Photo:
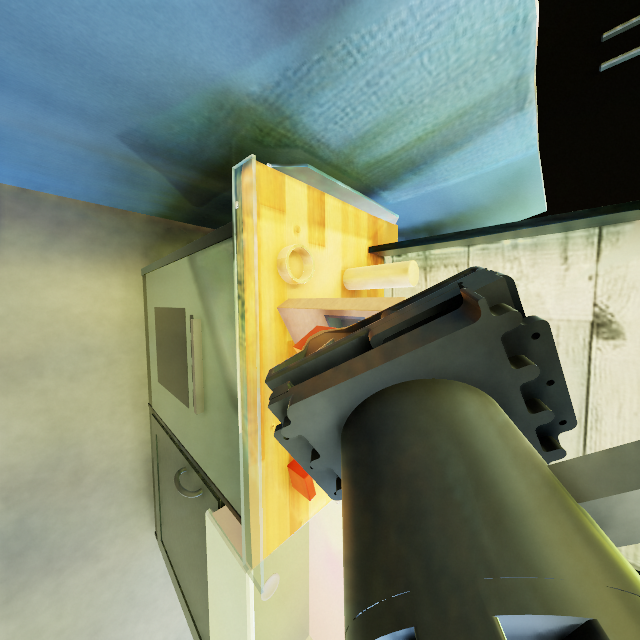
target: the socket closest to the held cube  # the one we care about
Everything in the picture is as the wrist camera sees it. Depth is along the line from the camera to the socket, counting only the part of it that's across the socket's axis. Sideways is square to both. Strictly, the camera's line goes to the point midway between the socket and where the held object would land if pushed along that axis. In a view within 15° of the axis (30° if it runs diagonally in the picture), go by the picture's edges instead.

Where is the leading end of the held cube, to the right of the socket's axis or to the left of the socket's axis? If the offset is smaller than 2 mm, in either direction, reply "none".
left

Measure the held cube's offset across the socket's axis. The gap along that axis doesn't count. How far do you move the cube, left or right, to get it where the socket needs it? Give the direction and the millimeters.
6.2 mm right

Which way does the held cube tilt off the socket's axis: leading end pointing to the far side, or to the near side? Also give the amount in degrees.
15° to the near side

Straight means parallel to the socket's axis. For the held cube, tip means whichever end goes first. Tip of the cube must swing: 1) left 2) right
1

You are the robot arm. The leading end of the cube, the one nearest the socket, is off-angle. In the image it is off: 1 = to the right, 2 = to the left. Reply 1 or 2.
1

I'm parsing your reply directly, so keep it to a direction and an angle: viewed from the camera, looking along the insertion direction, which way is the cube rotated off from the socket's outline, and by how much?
counterclockwise 11°

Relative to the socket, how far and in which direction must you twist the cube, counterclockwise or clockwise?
Twist it 11° clockwise.

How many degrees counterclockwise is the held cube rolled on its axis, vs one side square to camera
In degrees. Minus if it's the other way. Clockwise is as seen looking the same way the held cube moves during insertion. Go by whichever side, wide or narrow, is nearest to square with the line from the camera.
-26

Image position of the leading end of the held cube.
[335, 339]

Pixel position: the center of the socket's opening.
[350, 335]

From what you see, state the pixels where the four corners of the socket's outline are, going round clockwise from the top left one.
[327, 317], [362, 319], [374, 354], [339, 348]

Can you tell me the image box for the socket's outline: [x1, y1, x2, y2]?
[327, 317, 374, 354]

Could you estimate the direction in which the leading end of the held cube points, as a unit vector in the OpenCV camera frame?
[0.71, -0.61, 0.34]

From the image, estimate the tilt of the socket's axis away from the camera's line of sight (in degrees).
52

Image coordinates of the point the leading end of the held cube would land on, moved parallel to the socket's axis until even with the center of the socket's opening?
[343, 331]
